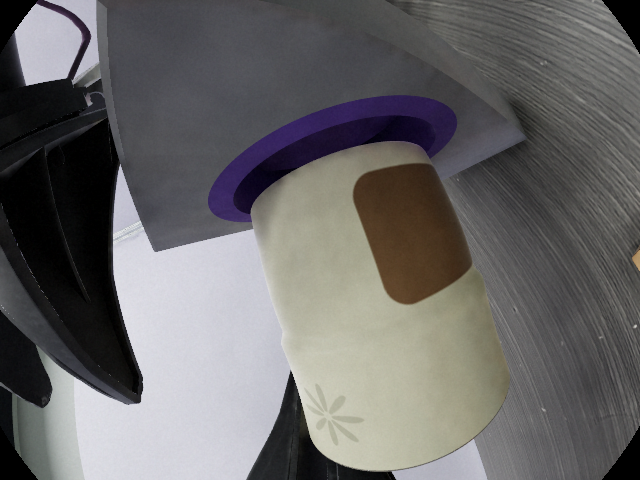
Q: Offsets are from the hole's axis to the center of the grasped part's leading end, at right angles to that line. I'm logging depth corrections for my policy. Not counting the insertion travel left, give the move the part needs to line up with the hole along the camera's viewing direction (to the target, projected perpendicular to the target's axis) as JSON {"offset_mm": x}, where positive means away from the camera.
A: {"offset_mm": -4.3}
